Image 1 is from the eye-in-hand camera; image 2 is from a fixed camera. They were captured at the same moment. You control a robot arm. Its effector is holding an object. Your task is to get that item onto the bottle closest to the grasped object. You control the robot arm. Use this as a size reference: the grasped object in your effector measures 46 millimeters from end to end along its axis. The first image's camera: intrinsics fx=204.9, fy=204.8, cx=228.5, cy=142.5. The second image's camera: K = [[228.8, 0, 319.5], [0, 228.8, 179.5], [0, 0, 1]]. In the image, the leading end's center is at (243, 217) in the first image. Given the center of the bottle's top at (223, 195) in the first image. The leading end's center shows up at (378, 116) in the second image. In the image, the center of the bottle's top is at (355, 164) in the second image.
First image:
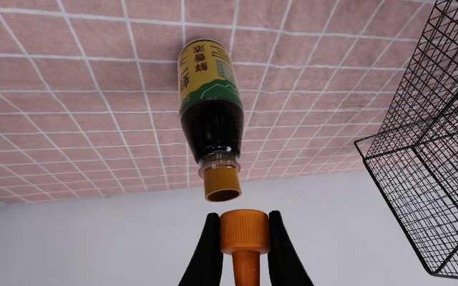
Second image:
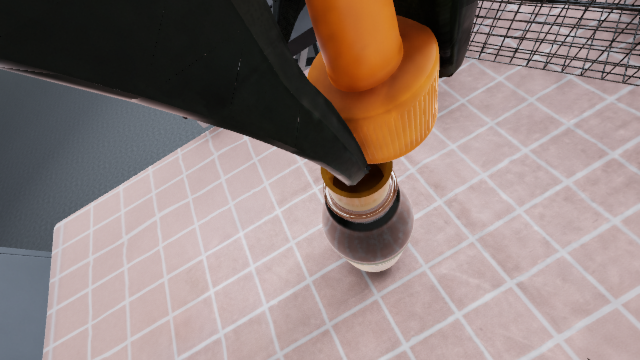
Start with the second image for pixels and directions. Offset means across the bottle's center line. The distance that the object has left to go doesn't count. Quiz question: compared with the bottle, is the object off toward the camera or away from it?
Away from it
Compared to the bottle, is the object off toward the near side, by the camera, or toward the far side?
Toward the far side, 6.5 mm.
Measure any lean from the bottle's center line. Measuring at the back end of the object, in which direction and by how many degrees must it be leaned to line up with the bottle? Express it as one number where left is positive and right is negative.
-10°
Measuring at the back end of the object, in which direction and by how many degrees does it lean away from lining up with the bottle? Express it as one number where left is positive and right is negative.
+10°
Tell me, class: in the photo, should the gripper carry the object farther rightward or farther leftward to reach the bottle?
It should carry it farther leftward.
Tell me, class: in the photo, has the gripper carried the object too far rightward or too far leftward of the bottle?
It has carried it too far rightward.
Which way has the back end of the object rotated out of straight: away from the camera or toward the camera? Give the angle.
Toward the camera, 2°
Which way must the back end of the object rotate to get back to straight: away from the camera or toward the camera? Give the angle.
Away from the camera, 2°
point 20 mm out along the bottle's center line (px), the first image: (227, 226)
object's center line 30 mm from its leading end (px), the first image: (246, 272)
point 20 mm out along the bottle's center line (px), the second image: (348, 130)
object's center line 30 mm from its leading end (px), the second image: (349, 19)
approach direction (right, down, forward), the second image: [0.23, 0.41, 0.88]
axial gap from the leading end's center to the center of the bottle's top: 16.1 mm
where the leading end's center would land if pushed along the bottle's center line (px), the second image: (378, 145)
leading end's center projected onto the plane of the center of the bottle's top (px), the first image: (239, 193)
